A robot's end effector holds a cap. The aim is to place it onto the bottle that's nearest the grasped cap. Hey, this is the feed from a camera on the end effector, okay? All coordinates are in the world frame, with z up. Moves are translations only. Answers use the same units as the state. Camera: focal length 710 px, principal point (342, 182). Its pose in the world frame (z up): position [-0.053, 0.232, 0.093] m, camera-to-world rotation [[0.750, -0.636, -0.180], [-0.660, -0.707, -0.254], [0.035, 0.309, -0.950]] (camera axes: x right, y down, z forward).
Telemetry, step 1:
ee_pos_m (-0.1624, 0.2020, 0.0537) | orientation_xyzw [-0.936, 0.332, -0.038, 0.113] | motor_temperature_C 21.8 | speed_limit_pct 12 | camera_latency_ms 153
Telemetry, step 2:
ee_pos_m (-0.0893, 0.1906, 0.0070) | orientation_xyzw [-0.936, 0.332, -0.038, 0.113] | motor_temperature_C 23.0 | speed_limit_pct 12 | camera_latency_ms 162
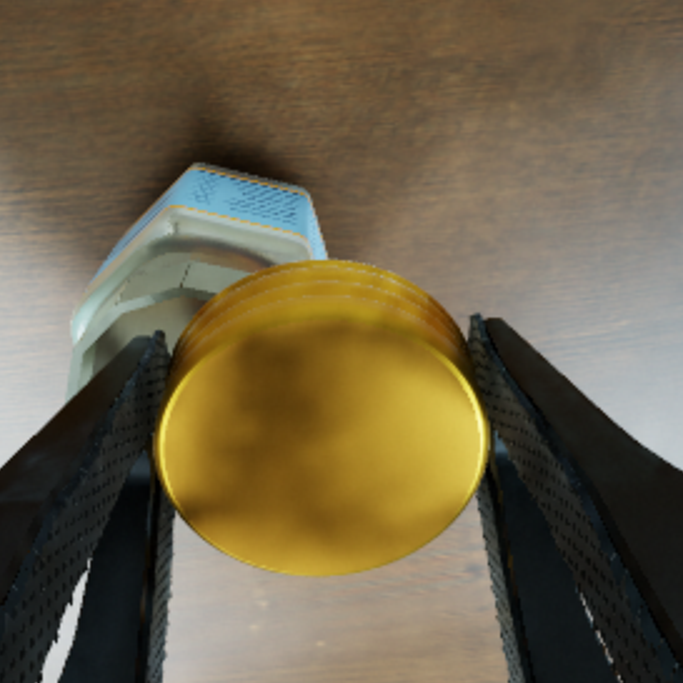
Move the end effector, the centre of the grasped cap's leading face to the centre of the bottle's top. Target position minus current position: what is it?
(-0.0158, 0.0093, -0.0043)
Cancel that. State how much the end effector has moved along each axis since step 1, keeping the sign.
(0.0731, -0.0114, -0.0467)
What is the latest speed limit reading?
12%
